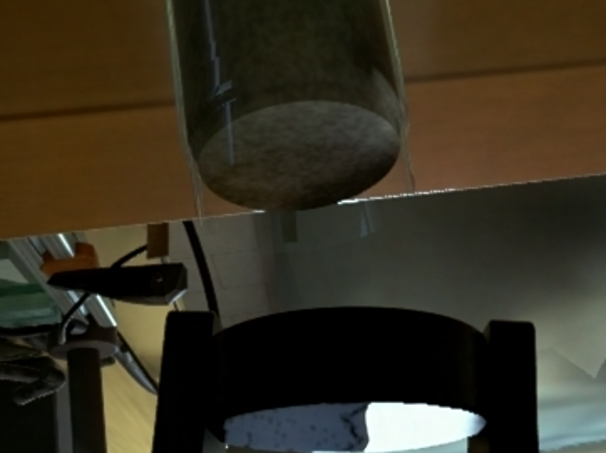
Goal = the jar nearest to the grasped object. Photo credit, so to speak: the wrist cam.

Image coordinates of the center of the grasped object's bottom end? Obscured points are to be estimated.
(346, 351)
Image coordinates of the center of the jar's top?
(300, 163)
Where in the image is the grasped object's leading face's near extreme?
(340, 305)
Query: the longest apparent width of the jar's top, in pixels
204
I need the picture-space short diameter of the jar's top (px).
109
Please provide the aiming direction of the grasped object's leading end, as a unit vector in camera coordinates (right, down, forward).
[-0.03, -0.96, 0.26]
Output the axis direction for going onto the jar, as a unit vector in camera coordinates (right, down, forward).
[-0.15, -0.95, 0.27]
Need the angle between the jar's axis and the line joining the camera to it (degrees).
59
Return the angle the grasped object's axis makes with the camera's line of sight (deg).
74
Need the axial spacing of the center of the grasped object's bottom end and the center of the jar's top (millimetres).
38.7
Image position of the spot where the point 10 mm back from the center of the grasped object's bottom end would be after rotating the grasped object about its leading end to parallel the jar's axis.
(355, 412)
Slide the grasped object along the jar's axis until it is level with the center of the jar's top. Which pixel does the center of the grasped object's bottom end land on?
(313, 141)
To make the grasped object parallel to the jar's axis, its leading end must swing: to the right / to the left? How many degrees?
7 degrees left
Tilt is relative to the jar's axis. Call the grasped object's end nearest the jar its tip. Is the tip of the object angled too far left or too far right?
Too far right
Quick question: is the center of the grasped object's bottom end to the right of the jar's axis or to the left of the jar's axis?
right
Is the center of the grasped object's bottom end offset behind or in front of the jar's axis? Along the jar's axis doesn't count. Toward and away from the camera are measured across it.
in front
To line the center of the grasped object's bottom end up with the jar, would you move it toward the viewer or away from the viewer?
away
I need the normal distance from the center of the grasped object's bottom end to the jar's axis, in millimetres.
7.1
